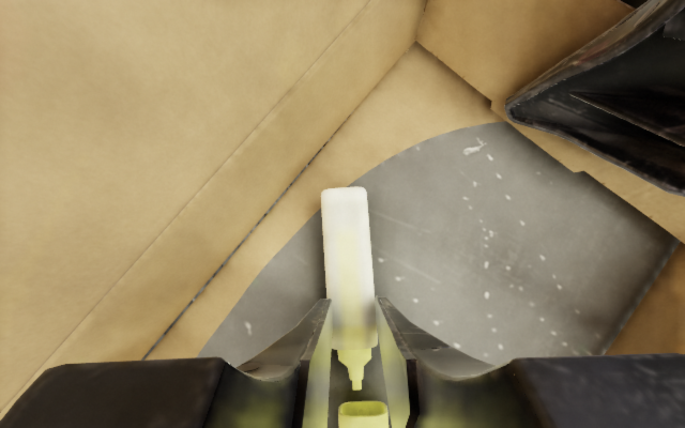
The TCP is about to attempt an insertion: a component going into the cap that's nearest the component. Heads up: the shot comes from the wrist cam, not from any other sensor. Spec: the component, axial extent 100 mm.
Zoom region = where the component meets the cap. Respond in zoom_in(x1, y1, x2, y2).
zoom_in(280, 288, 420, 428)
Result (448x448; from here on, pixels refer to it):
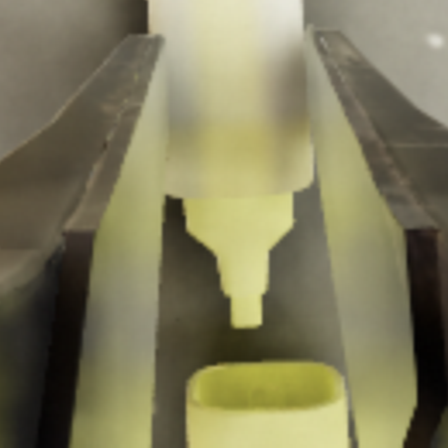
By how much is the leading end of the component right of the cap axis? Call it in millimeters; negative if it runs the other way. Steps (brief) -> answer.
Leading end at (247, 324), cap at (265, 385)
Gap along the axis ≈ 7.9 mm
Pushed straight in, it lands at (250, 379)
Its miss has a component of 14.1 px left
Scale that way ≈ 6.61 px/mm
Offset = 14.1 / 6.61 = 2.1 mm
Answer: -2.1
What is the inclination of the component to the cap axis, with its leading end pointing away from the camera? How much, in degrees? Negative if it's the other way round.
9
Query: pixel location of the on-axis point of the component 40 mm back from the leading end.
(229, 65)
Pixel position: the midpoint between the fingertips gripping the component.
(227, 24)
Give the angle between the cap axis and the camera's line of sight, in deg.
66°
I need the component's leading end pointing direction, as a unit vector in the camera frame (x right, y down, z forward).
[0.07, 1.00, -0.01]
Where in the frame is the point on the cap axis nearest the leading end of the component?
(261, 329)
